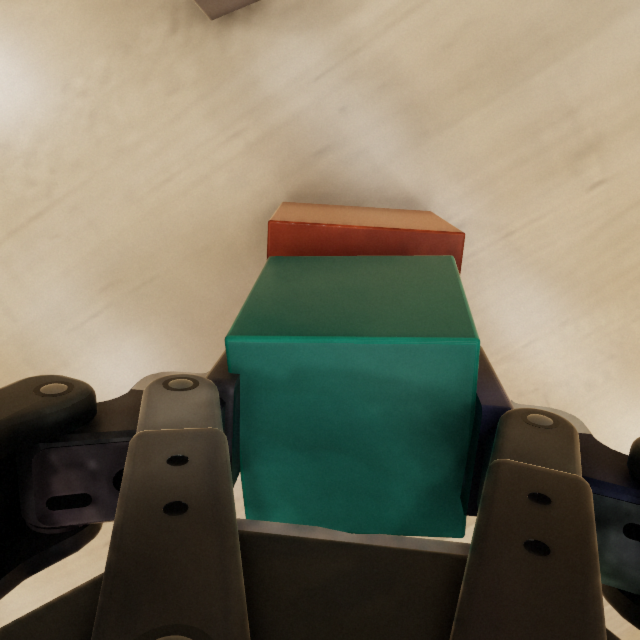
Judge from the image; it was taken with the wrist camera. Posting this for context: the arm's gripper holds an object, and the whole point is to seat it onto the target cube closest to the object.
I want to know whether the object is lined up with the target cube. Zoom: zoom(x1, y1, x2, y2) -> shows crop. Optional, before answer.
zoom(140, 140, 500, 500)
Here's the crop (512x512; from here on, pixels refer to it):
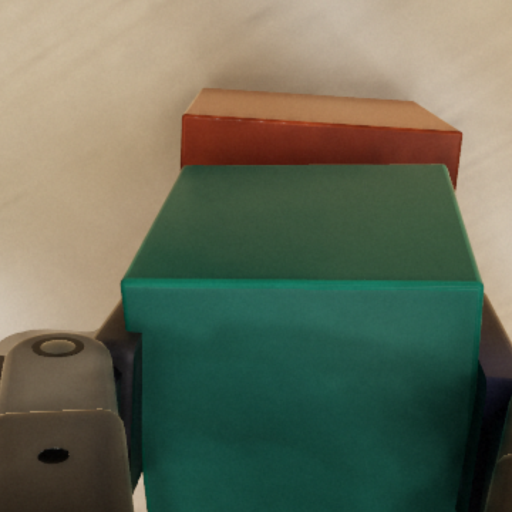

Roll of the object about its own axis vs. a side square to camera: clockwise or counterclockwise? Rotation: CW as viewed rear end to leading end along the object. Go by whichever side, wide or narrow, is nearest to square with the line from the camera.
counterclockwise

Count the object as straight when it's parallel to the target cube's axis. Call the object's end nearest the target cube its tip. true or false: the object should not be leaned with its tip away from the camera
false

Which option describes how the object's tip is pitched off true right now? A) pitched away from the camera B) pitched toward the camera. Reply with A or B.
B

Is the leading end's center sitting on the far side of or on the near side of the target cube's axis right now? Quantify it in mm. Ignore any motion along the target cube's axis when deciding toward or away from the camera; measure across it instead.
3 mm to the far side

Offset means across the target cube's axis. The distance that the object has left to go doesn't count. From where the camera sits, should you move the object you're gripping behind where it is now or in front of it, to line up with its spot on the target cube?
In front

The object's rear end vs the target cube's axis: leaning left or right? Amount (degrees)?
6.6° left

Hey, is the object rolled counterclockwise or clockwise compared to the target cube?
counterclockwise

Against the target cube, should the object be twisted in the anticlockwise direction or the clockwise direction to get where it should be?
clockwise

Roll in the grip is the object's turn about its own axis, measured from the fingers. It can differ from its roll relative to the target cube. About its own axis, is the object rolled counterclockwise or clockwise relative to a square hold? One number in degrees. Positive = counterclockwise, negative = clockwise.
5.5

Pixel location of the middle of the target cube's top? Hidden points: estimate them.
(312, 259)

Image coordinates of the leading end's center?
(314, 282)

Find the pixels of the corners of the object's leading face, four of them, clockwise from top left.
(182, 164), (447, 161), (434, 389), (199, 385)

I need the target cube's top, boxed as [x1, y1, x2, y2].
[171, 113, 465, 393]

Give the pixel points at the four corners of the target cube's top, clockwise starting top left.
(180, 113), (465, 130), (431, 393), (171, 377)

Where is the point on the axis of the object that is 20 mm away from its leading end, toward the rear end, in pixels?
(310, 339)

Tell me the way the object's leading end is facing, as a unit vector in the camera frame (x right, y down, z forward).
[0.09, -0.42, 0.90]

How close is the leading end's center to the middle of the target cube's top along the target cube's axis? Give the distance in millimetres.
5 mm

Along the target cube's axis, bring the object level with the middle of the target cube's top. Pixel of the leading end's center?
(312, 273)

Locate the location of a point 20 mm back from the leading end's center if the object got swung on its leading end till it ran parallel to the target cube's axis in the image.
(321, 321)

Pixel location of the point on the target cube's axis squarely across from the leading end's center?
(313, 267)

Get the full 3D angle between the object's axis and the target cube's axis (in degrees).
10.0
